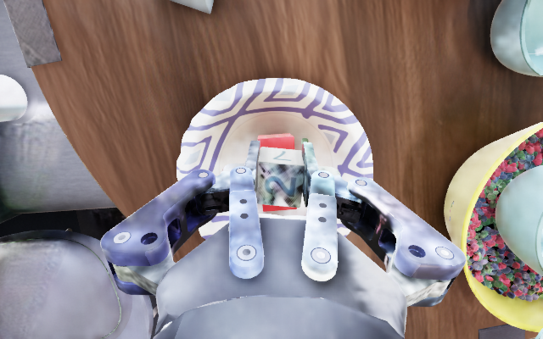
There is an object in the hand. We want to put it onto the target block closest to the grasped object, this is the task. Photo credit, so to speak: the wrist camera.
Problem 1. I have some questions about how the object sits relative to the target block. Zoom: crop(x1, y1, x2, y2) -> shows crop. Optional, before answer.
crop(200, 100, 360, 260)
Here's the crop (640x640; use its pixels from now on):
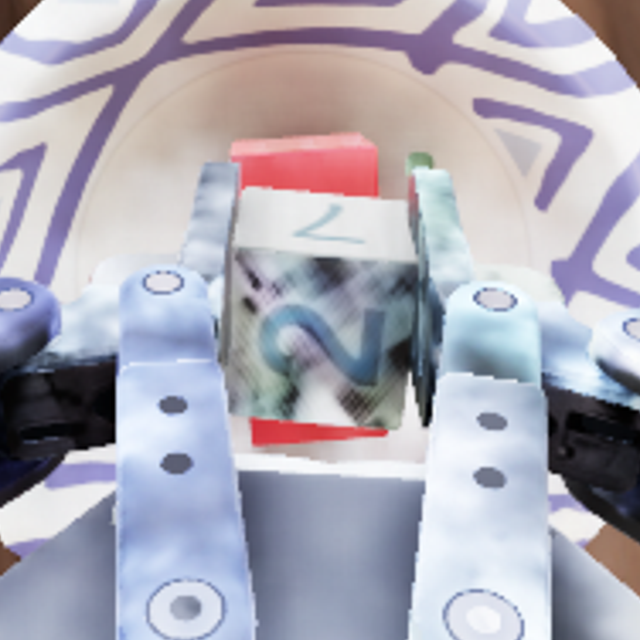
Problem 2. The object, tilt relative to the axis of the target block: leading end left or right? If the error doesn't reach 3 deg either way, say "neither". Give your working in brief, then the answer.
Leading end at (319, 270)
30 mm back along its center line: (318, 343)
If it were straight, that would be at (333, 310)
The difference has a component of 15.1 px left
At about 6.42 px/mm, that's 15.1 / 6.42 = 2.4 mm
Its tail end leans asin(2.4 / 30) = 5° that way, so its leading end points right
So: right
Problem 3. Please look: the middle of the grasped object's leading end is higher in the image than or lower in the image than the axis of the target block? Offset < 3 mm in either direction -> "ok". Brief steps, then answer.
Leading end at (319, 270), target block at (312, 301)
Gap along the axis ≈ 12.0 mm
Pushed straight on, it lands at (314, 257)
Its miss has a component of 43.9 px up in the image
Scale that way ≈ 5.04 px/mm
Offset = 43.9 / 5.04 = 8.7 mm
So: higher
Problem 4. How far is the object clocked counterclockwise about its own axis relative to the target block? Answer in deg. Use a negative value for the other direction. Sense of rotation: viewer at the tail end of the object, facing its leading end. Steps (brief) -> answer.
Across its leading end, its midline runs from (236, 262) to (401, 277)
Matched to the target block, that would run from (236, 273) to (402, 266)
So it's rolled about 8° clockwise
So: -8
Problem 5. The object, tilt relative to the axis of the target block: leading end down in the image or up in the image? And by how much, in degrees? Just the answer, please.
11 deg up
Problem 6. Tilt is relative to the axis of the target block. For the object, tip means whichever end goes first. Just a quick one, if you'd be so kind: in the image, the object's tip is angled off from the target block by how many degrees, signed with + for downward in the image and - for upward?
-11°
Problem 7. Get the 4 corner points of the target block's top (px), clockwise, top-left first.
(228, 154), (377, 144), (391, 438), (250, 449)
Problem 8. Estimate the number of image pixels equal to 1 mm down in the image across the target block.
5.0
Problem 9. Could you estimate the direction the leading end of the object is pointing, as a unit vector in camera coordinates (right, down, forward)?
[0.03, -0.39, 0.92]
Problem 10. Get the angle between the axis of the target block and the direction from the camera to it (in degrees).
14
